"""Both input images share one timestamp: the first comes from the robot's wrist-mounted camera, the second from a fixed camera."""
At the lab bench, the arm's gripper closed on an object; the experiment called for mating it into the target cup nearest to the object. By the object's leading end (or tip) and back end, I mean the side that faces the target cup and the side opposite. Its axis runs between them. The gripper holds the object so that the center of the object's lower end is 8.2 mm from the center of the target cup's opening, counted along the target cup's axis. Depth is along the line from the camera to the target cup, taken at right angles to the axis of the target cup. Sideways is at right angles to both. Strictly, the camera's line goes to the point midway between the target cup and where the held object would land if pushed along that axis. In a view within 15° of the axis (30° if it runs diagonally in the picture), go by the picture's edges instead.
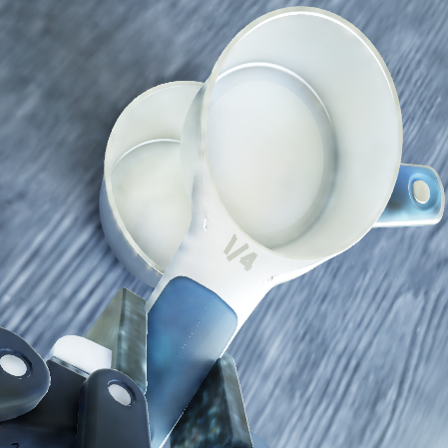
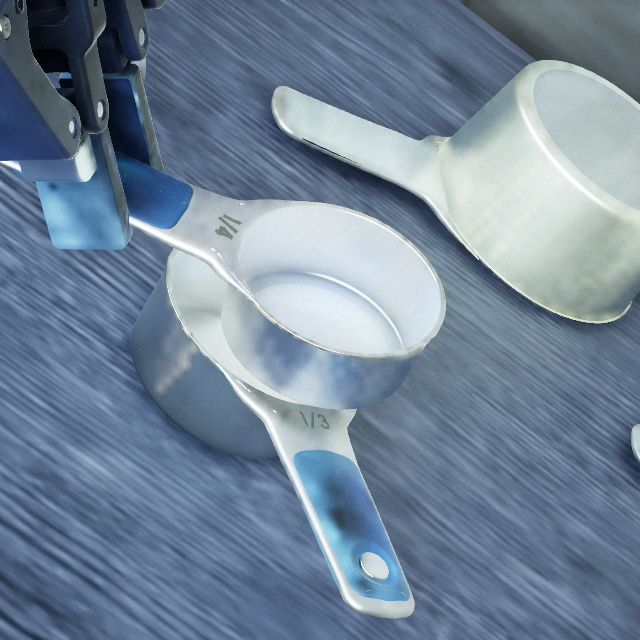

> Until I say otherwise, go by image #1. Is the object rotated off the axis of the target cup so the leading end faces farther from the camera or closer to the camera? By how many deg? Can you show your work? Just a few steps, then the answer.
Leading end at (262, 160)
20 mm back along its center line: (299, 146)
If it were straight, that would be at (302, 127)
The difference has a component of 11.6 px closer to the camera
At about 2.98 px/mm, that's 11.6 / 2.98 = 3.9 mm
Its back end leans asin(3.9 / 20) = 11° that way, so its leading end points farther from the camera
Answer: 11° farther

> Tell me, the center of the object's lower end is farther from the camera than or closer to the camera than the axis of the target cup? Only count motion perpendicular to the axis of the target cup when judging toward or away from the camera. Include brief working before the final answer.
Image #1: leading end at (262, 160), target cup at (209, 186)
Image #2: leading end at (313, 340), target cup at (267, 317)
Let g be the gap along the axis, d the offset away from image #1's camera, and s the offset downward in image #1
s ≈ 4.6 mm
In image #1 it looks 16.9 mm out along the axis: 0.56 g + 0.83 d - 0.02 s = 16.9
In image #2 it looks 2.9 mm out along the axis: 0.83 g - 0.09 d - 0.56 s = 2.9
Solving: g = 8.2 mm, d = 14.9 mm
Answer: Farther

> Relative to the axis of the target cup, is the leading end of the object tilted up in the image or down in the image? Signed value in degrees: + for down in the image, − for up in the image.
-9
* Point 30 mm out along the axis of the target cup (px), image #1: (261, 139)
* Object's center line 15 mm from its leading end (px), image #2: (330, 302)
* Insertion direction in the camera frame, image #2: [-0.53, 0.64, 0.55]
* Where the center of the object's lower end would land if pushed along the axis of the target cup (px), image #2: (298, 359)
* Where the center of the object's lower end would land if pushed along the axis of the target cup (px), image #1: (248, 172)
